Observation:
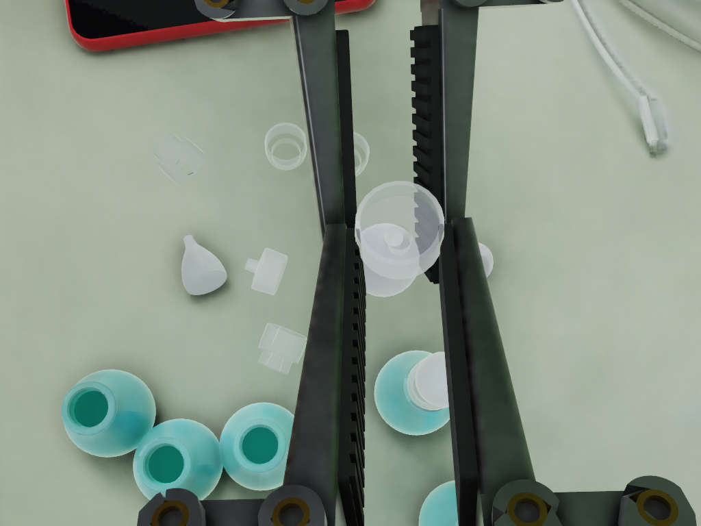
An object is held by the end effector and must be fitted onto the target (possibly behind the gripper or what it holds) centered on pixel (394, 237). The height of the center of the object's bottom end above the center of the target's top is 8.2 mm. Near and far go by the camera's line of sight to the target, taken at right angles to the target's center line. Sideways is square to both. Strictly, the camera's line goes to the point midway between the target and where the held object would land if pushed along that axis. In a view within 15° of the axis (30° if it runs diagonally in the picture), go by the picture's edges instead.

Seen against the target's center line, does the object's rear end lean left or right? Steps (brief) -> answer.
Lower end at (399, 244)
10 mm back along its center line: (399, 231)
If it were straight, that would be at (405, 232)
The difference has a component of 5.5 px left
At about 4.49 px/mm, that's 5.5 / 4.49 = 1.2 mm
Its rear end leans asin(1.2 / 10) = 7° that way, so its lower end points right
Final answer: Left
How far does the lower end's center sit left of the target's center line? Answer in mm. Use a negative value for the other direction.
-1.8
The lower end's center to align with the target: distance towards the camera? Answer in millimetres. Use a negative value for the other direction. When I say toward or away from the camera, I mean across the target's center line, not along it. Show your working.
Lower end at (399, 244), target at (394, 237)
Gap along the axis ≈ 8.2 mm
Pushed straight on, it lands at (394, 253)
Its miss has a component of 14.0 px towards the camera
Scale that way ≈ 3.89 px/mm
Offset = 14.0 / 3.89 = 3.6 mm
Final answer: -3.6
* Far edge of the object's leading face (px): (403, 234)
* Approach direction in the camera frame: [-0.07, 0.24, 0.97]
